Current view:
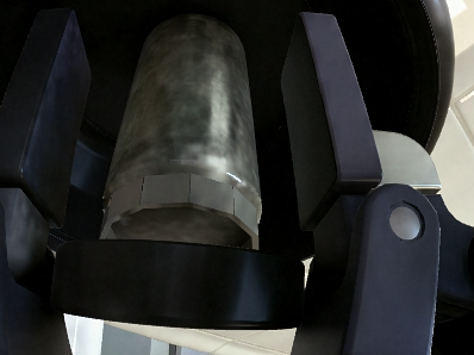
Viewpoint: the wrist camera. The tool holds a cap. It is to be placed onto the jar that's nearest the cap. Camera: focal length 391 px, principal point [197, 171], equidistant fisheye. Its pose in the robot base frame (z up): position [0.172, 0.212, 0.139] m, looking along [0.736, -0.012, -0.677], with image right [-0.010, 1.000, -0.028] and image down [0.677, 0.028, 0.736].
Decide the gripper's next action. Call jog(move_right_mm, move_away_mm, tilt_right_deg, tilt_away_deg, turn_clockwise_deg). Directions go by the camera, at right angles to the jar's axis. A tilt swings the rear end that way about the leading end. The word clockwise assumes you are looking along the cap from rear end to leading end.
jog(-0.4, 17.8, 0, -22, 0)
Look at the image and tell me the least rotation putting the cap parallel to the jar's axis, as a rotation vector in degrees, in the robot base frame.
[-2, -22, 0]
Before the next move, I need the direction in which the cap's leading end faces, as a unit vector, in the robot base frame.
[-0.37, 0.03, -0.93]
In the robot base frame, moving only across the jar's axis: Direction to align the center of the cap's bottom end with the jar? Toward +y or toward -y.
-y
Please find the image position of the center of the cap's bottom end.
[180, 262]
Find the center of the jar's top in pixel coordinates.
[179, 251]
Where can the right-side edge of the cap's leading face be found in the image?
[299, 268]
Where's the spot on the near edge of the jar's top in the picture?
[182, 201]
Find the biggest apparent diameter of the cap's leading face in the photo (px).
248 px
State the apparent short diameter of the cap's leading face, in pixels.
34 px
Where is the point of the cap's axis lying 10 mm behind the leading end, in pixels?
[176, 317]
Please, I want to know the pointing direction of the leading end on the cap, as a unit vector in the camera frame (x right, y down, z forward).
[0.06, -0.93, 0.35]
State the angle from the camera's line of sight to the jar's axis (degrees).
59 degrees
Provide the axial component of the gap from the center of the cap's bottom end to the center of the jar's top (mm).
12.9 mm
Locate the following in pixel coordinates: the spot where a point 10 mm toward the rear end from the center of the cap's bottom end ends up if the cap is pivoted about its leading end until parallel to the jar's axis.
[177, 313]
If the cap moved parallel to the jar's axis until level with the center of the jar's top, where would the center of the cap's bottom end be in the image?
[183, 206]
